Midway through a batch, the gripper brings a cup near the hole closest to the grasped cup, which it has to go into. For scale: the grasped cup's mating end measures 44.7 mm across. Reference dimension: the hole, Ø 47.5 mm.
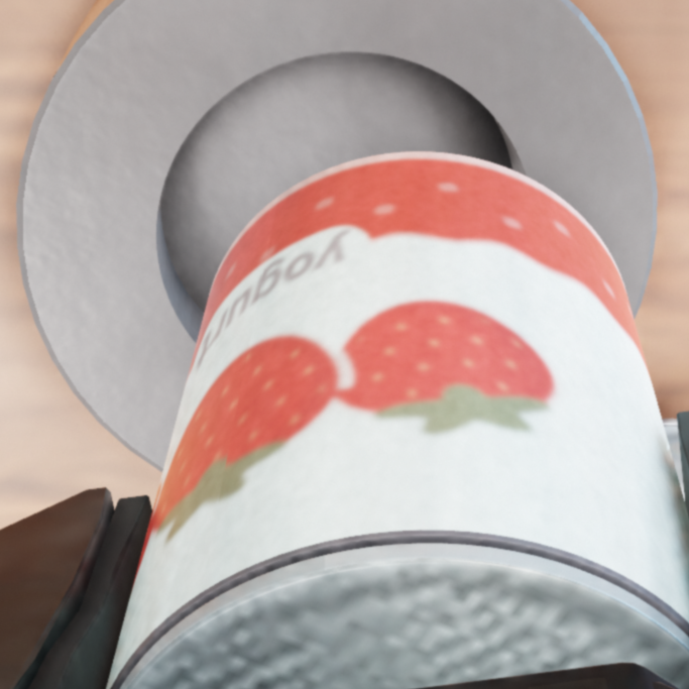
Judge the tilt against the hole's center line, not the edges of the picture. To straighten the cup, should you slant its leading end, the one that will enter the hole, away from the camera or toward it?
away
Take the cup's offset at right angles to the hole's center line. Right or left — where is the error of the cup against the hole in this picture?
Right
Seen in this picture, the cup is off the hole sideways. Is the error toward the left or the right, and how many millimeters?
Toward the right, 4.4 mm
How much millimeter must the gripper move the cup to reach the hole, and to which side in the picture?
4.4 mm to the left
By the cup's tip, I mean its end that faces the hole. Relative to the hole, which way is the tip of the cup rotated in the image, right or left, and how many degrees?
Right, 9 degrees
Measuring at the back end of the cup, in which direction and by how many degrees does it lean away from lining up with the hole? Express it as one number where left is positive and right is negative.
+9°
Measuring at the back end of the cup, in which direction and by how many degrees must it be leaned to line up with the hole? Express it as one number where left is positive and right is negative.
-9°
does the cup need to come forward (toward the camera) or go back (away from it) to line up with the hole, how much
forward, 1.5 mm
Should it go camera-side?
Yes.
